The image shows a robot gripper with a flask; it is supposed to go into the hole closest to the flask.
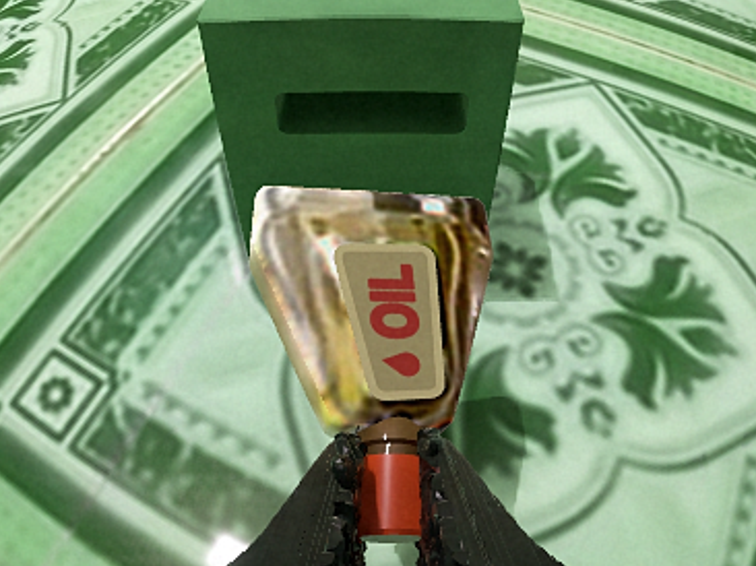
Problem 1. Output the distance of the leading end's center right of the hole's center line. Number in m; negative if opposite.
-0.0002

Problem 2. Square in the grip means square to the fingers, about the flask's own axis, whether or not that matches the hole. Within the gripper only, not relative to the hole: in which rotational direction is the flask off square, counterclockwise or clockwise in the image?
Clockwise

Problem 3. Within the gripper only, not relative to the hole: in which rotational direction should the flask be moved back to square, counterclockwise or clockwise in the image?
Counterclockwise

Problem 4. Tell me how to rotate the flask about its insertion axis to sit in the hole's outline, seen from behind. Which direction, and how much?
Counterclockwise, 11 degrees

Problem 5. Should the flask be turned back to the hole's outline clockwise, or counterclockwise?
counterclockwise

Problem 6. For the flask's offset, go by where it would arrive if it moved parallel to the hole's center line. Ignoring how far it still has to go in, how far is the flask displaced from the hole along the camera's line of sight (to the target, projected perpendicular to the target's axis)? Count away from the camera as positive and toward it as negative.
-7.9 mm

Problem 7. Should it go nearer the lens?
No

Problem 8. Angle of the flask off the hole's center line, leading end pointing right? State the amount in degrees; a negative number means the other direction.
-5

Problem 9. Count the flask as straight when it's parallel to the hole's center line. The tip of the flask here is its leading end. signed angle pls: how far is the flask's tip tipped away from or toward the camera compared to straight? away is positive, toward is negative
-7°

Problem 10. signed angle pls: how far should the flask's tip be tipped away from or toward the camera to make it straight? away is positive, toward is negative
+7°

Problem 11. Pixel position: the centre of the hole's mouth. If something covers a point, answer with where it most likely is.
(371, 112)

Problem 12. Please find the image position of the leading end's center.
(369, 204)

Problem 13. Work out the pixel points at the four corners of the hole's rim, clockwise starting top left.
(273, 92), (470, 92), (465, 133), (278, 134)

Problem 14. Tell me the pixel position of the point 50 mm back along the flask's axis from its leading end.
(397, 474)

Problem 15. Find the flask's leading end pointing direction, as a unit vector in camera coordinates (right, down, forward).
[-0.11, -0.83, 0.55]

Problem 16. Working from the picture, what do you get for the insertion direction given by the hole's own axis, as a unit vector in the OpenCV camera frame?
[-0.03, -0.76, 0.65]

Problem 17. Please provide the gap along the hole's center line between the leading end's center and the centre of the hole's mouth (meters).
0.0363 m

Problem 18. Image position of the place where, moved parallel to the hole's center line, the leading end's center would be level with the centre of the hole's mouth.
(371, 85)
